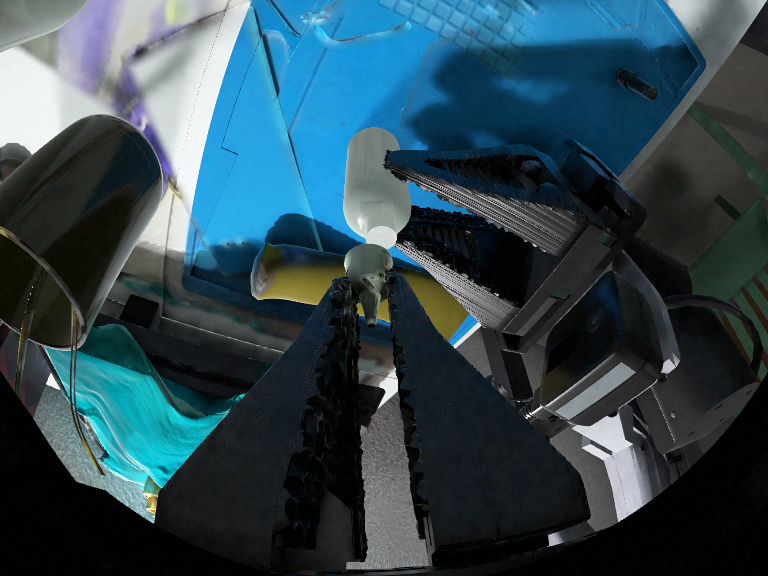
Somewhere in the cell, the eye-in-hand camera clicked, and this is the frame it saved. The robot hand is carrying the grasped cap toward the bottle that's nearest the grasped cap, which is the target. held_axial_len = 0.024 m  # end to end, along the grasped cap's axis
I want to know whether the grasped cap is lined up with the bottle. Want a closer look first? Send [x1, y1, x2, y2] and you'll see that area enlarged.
[310, 160, 480, 330]
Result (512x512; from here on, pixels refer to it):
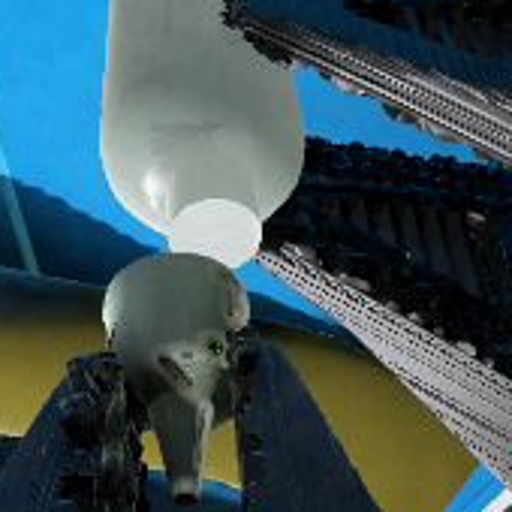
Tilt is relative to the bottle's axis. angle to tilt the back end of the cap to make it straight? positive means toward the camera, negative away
+4°
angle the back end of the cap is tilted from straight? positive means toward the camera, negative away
-4°
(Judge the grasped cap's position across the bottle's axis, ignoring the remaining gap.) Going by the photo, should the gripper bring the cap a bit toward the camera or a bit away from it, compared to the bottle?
A bit away from the camera, 3.7 mm.
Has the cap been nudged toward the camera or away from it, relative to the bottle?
Toward it
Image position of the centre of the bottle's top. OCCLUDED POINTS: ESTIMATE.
(214, 236)
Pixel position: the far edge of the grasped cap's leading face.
(180, 352)
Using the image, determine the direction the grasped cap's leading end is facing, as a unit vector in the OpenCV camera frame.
[-0.06, -0.77, 0.63]
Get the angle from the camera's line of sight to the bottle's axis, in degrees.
39 degrees
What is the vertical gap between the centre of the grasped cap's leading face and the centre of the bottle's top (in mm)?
15.2 mm
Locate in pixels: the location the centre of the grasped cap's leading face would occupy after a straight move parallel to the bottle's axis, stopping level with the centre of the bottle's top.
(173, 213)
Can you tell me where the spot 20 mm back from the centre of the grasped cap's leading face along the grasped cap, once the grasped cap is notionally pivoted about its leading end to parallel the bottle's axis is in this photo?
(182, 454)
